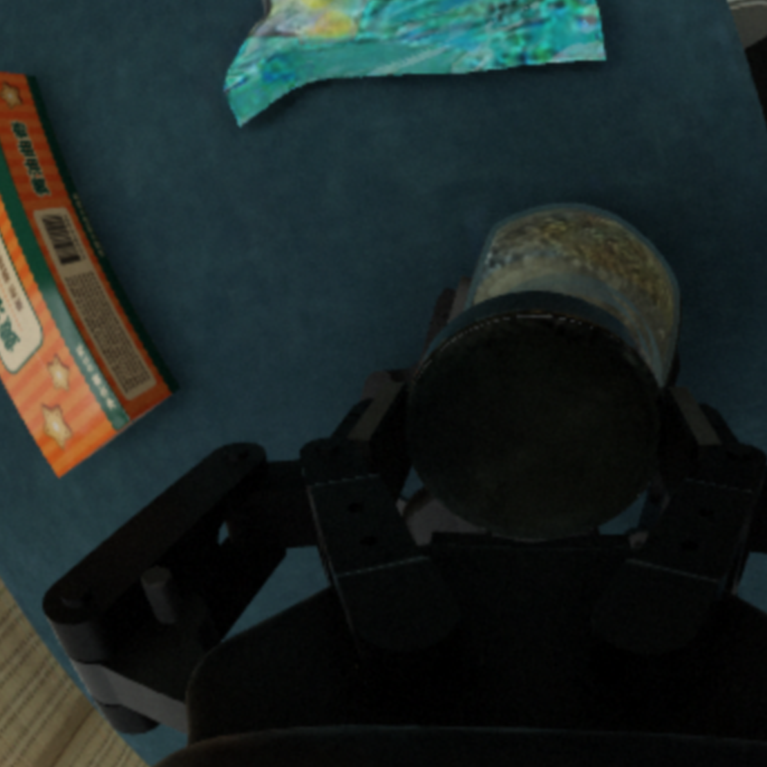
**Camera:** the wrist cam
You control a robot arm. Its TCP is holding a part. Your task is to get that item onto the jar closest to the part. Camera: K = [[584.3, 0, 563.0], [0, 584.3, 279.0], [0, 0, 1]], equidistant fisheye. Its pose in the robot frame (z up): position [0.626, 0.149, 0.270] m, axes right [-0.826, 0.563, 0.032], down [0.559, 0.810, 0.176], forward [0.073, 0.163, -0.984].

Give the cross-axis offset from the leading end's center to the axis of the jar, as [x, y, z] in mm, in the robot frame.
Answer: [-6.5, 5.2, 0.0]
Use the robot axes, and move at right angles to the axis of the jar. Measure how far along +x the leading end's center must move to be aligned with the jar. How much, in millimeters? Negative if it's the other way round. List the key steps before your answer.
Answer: Move right ≈ 8.3 mm, along [-0.84, 0.54, 0.00]
Move to the far side ≈ 0.8 mm, along [0.54, 0.84, 0.00]
x: 8.3 × -0.84 + 0.8 × 0.54 = -6.5 mm
Answer: -6.5
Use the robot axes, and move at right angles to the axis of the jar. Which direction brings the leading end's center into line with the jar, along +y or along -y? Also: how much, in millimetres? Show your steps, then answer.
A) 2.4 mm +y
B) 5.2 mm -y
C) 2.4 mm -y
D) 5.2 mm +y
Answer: Move right ≈ 8.3 mm, along [-0.84, 0.54, 0.00]
Move to the far side ≈ 0.8 mm, along [0.54, 0.84, 0.00]
y: 8.3 × 0.54 + 0.8 × 0.84 = 5.2 mm
Answer: D
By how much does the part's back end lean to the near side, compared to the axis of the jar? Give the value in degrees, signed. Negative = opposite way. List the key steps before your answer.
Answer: Leading end at (536, 407)
10 mm back along its center line: (535, 425)
If it were straight, that would be at (535, 422)
The difference has a component of 2.9 px to the far side
At about 3.59 px/mm, that's 2.9 / 3.59 = 0.8 mm
Its back end leans asin(0.8 / 10) = 5° that way, so its leading end points to the near side
Answer: -5
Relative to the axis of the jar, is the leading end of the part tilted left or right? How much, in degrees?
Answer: 0°
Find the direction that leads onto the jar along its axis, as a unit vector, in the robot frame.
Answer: [0.00, 0.00, -1.00]
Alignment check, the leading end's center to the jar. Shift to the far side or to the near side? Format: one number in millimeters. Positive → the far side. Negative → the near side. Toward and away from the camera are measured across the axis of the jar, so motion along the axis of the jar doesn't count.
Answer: 0.8
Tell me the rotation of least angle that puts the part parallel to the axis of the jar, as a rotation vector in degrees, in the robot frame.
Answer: [4, -3, 0]
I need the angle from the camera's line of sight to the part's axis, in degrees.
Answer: 27°
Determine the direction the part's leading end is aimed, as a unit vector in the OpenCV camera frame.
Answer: [-0.03, -0.25, 0.97]
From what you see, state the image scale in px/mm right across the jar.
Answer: 3.3
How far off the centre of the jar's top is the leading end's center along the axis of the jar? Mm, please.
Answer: 22.7 mm
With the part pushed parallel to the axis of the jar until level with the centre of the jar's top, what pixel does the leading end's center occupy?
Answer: (537, 378)
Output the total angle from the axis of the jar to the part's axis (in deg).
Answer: 5°
